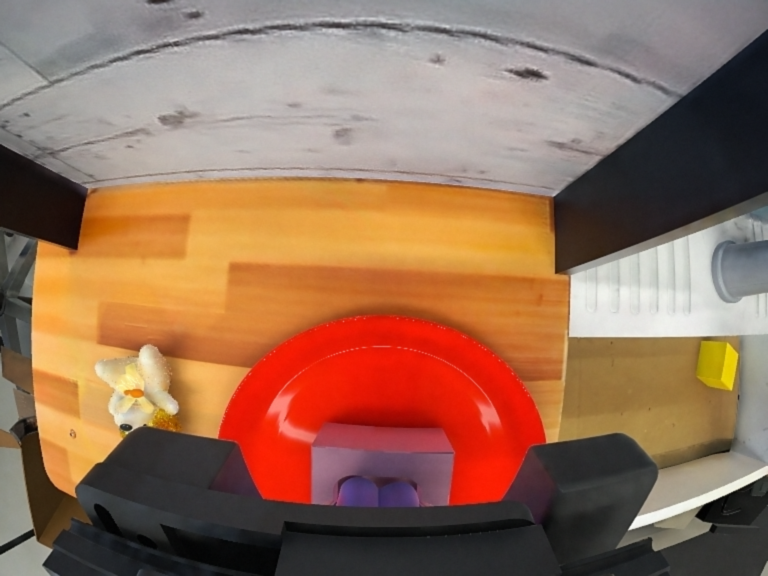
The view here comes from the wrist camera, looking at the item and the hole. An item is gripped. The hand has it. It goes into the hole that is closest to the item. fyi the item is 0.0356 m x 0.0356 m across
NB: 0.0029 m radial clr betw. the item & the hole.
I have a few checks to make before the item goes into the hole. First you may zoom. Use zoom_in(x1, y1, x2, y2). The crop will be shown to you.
zoom_in(280, 416, 440, 576)
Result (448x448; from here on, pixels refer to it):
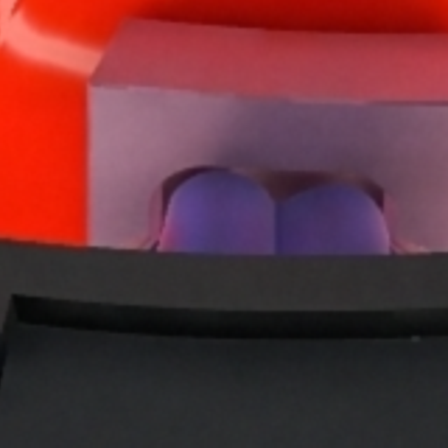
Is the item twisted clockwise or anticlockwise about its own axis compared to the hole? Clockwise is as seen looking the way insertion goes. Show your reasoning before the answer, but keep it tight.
Across its leading end, its midline runs from (162, 256) to (374, 281)
Matched to the hole, that would run from (161, 264) to (375, 273)
So it's rolled about 5° clockwise
So: Clockwise
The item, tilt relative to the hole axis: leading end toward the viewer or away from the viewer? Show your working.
If it were straight, the item would be seen about 32° from end-on
It's seen about 26° from end-on
Its tail end leans 32 - 26 = 6° toward the viewer, so its leading end points away from the viewer
So: Away
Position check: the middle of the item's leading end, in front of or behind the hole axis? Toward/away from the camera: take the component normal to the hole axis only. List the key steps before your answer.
Leading end at (268, 271), hole at (269, 273)
Gap along the axis ≈ 2.8 mm
Pushed straight in, it lands at (269, 263)
Its miss has a component of 10.1 px toward the viewer
Scale that way ≈ 4.76 px/mm
Offset = 10.1 / 4.76 = 2.1 mm
So: In front
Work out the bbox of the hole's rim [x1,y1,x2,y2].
[147, 160, 402, 368]
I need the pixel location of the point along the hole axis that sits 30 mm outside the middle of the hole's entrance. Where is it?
(265, 374)
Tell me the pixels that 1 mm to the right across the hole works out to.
5.9
